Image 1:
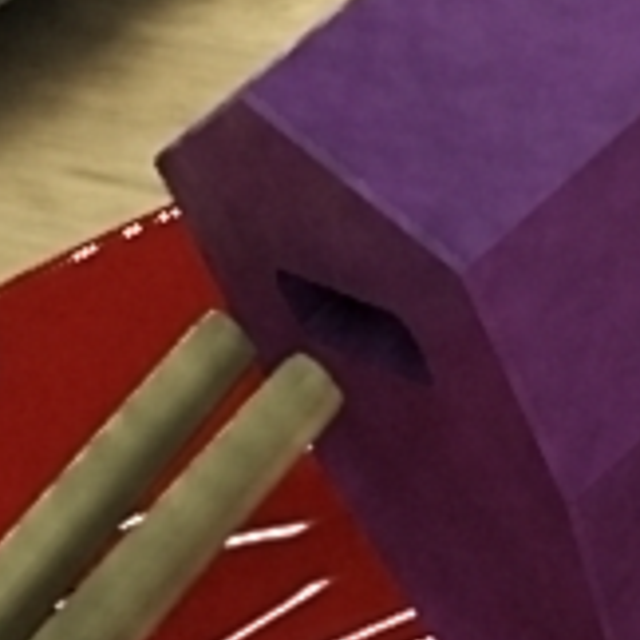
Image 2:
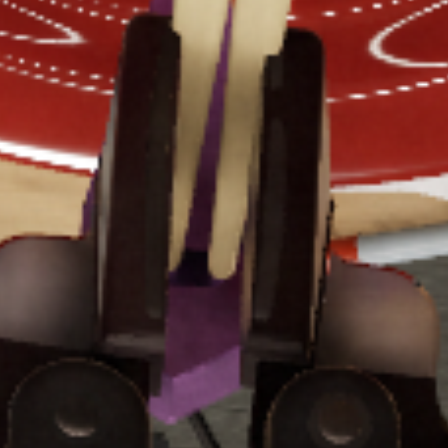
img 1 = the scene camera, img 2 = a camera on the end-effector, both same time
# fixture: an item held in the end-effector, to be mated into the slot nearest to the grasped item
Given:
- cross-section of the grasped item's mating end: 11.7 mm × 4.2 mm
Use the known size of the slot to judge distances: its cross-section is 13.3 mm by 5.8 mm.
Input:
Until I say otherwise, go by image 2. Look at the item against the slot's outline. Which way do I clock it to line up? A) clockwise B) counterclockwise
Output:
B
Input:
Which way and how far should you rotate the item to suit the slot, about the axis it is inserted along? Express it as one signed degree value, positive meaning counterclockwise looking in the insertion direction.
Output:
+6°
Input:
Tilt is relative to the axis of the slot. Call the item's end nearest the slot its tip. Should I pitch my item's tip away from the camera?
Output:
Yes.
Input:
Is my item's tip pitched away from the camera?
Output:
No.
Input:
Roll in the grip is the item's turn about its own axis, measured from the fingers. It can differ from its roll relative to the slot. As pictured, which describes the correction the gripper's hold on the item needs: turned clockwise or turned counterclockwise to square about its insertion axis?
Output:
It needs to be turned counterclockwise.
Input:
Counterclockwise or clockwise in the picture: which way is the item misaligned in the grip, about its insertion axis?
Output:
clockwise
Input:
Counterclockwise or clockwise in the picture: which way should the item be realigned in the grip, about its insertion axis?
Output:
counterclockwise
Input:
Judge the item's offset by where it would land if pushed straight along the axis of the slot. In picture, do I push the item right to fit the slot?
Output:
No
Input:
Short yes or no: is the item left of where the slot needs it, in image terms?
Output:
No
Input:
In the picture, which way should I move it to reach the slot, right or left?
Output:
left
